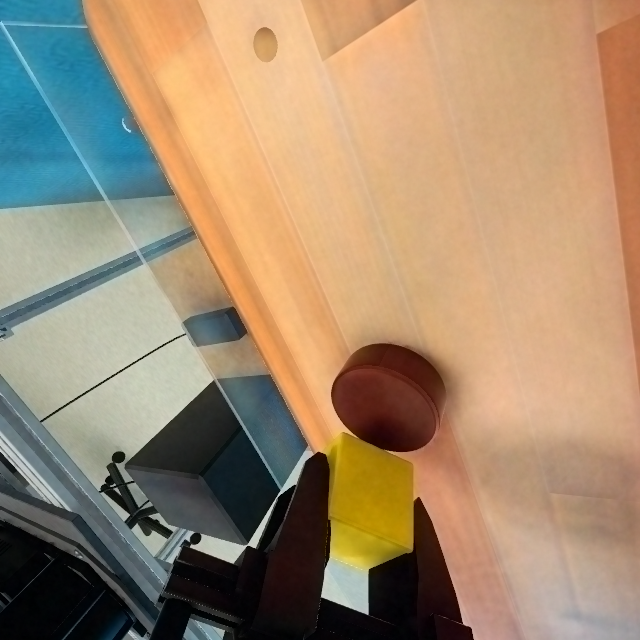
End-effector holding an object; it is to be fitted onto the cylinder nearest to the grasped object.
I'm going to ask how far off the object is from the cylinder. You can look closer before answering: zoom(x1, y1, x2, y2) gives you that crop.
zoom(260, 310, 570, 620)
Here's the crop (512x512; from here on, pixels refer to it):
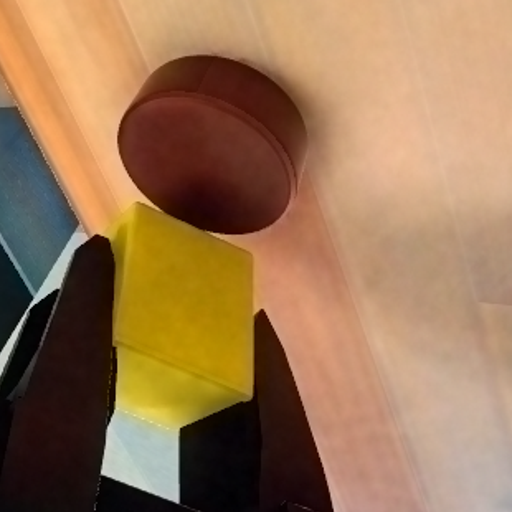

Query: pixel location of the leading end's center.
(163, 252)

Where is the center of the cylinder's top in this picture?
(199, 170)

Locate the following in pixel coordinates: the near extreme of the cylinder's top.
(227, 107)

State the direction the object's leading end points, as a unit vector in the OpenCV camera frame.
[0.19, -0.63, 0.76]

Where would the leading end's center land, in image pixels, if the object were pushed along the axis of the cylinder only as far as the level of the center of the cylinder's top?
(181, 214)

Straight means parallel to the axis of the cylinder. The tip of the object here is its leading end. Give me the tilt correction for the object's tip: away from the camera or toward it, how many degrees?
Away from the camera, 4°

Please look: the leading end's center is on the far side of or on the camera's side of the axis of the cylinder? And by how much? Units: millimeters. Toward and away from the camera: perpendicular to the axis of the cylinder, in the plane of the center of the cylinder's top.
far side, 17 mm

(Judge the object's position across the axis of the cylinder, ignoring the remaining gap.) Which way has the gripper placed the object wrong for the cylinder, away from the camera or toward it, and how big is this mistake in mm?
Away from the camera, 17 mm.

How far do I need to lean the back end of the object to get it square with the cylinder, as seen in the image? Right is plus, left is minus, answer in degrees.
-15°

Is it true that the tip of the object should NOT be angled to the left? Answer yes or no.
yes

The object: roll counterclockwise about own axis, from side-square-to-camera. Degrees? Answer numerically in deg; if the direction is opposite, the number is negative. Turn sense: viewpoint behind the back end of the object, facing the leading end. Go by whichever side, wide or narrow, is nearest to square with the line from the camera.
-26

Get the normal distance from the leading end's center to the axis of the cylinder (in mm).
17 mm
